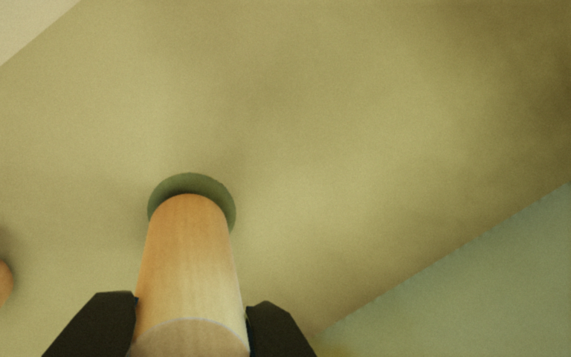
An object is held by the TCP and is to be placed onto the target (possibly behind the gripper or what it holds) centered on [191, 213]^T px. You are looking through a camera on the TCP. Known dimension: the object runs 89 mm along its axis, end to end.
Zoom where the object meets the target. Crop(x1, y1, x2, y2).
crop(50, 67, 340, 357)
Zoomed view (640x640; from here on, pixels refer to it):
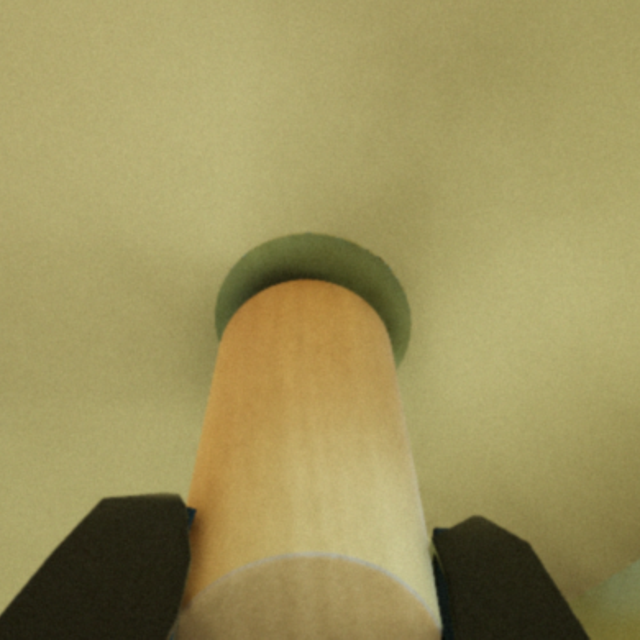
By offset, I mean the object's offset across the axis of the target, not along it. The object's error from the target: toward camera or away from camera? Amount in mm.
Away from camera, 4 mm.
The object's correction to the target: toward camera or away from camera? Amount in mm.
Toward camera, 4 mm.
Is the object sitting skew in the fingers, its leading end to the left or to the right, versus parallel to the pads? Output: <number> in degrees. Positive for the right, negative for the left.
0
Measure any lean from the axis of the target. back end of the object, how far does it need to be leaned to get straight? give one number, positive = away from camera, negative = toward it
+9°
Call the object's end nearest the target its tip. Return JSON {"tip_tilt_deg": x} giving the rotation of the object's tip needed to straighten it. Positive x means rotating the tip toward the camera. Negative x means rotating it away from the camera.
{"tip_tilt_deg": 9}
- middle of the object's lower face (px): (306, 360)
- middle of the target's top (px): (313, 324)
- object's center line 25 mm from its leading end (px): (305, 420)
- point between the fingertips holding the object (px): (305, 556)
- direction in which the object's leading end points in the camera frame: [-0.17, -0.27, 0.95]
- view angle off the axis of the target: 27°
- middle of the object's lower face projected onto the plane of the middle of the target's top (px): (310, 342)
